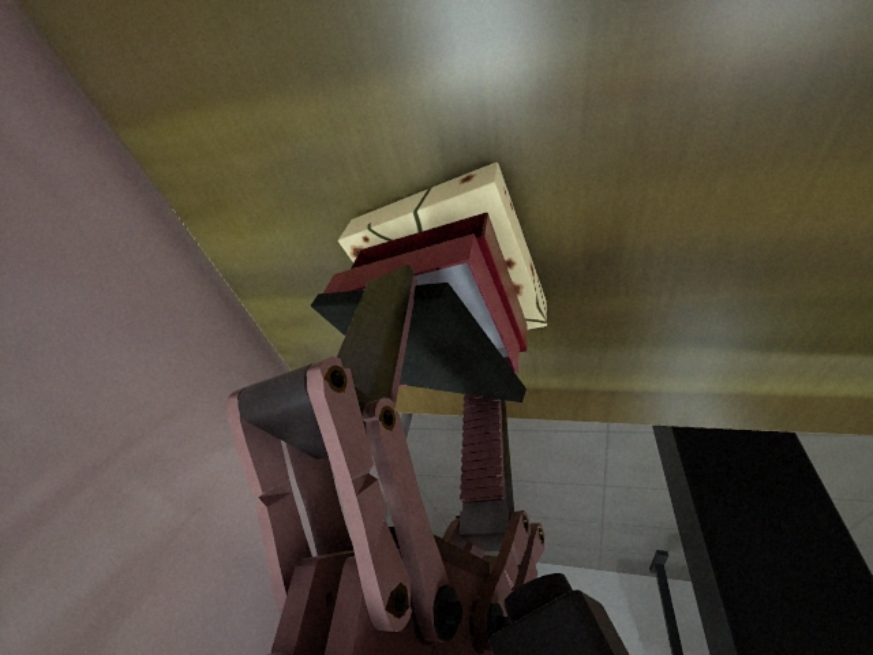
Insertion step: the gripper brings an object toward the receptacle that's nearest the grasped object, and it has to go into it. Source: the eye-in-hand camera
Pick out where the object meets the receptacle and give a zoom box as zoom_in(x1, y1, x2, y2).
zoom_in(250, 50, 640, 440)
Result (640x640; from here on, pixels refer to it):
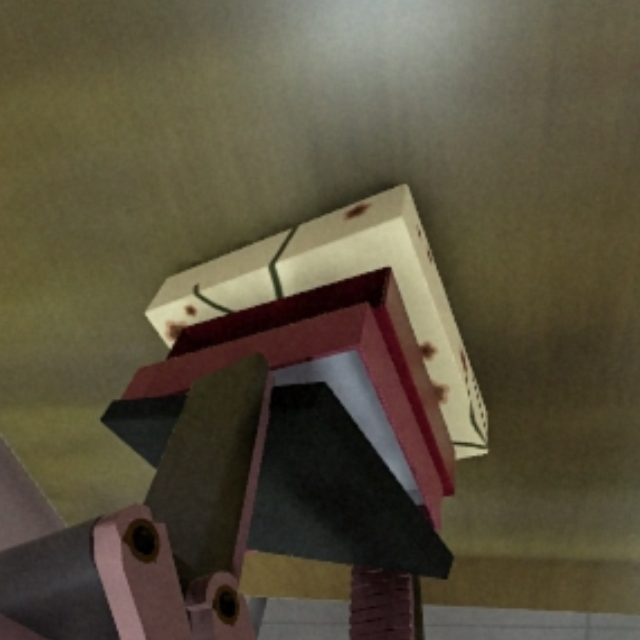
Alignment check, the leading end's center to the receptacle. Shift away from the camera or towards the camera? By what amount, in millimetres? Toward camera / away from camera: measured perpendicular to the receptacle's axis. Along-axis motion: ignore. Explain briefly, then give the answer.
Leading end at (282,477), receptacle at (284,471)
Gap along the axis ≈ 17.4 mm
Pushed straight in, it lands at (293,436)
Its miss has a component of 36.2 px towards the camera
Scale that way ≈ 2.09 px/mm
Offset = 36.2 / 2.09 = 17.3 mm
Answer: away, 17.3 mm
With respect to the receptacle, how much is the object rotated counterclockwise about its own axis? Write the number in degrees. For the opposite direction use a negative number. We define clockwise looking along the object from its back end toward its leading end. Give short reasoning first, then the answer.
Across its leading end, its midline runs from (201,391) to (344,542)
Matched to the receptacle, that would run from (211,390) to (335,541)
So it's rolled about 5° counterclockwise
Answer: 5
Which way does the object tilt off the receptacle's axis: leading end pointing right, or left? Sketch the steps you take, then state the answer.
Leading end at (282,477)
10 mm back along its center line: (268,505)
If it were straight, that would be at (275,503)
The difference has a component of 5.9 px left
At about 3.51 px/mm, that's 5.9 / 3.51 = 1.7 mm
Its back end leans asin(1.7 / 10) = 10° that way, so its leading end points right
Answer: right
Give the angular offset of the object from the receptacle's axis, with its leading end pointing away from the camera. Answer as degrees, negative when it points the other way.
-16
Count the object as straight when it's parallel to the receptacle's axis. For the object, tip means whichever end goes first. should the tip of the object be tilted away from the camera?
yes
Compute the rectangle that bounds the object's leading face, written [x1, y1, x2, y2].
[112, 379, 455, 556]
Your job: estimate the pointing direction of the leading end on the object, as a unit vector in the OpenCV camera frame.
[0.38, -0.81, 0.45]
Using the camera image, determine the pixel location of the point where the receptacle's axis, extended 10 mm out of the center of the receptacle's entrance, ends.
(277,494)
